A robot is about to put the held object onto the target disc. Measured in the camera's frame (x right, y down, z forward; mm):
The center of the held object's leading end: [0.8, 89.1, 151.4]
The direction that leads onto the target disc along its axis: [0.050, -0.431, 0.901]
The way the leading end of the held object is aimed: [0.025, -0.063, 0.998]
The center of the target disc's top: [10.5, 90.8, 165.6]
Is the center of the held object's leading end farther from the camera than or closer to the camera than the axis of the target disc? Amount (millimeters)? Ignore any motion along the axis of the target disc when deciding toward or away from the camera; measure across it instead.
8 mm closer
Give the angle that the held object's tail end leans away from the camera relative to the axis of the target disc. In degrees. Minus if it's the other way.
-21.9
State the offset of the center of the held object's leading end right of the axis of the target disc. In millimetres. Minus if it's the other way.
-9
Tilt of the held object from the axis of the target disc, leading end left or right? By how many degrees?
1.3 deg left
